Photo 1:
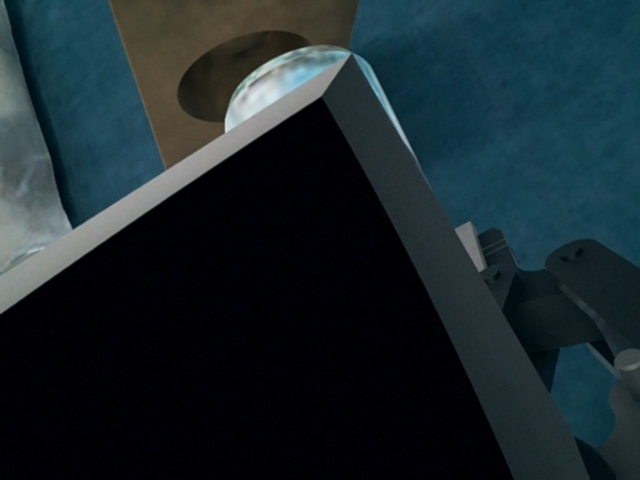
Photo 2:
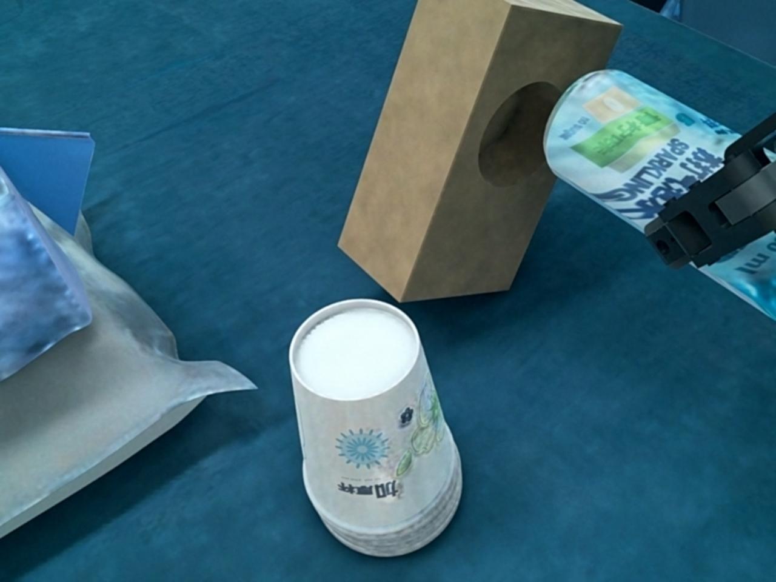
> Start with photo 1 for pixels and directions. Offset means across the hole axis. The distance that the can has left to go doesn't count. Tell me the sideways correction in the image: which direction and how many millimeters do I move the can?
Left, 13.8 mm
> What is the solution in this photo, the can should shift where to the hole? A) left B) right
A
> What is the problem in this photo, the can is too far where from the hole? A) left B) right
B
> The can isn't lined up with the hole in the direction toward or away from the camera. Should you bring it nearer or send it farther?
Farther
